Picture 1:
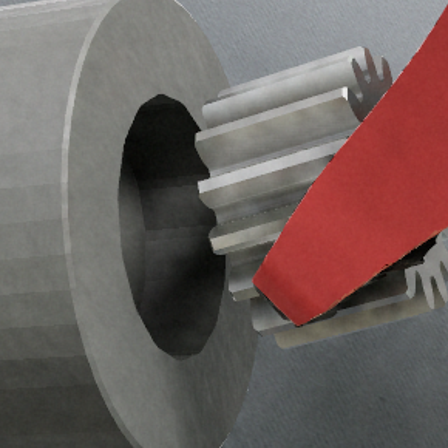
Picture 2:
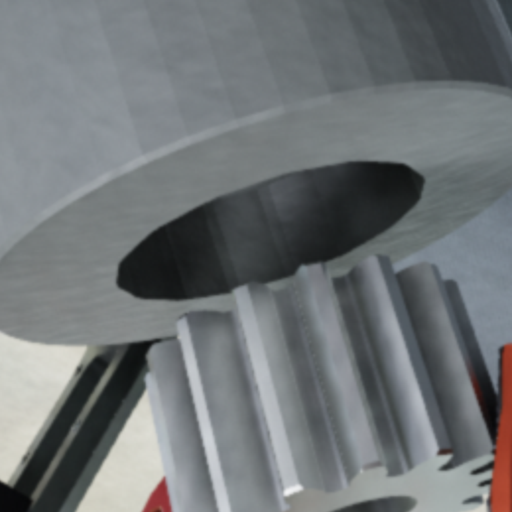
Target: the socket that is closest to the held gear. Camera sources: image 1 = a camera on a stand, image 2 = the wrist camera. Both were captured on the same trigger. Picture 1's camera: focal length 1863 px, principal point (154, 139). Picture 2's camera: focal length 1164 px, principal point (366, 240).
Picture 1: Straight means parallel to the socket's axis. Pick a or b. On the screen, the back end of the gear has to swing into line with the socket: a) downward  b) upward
a
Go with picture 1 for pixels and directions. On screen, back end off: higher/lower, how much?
Higher, 10°
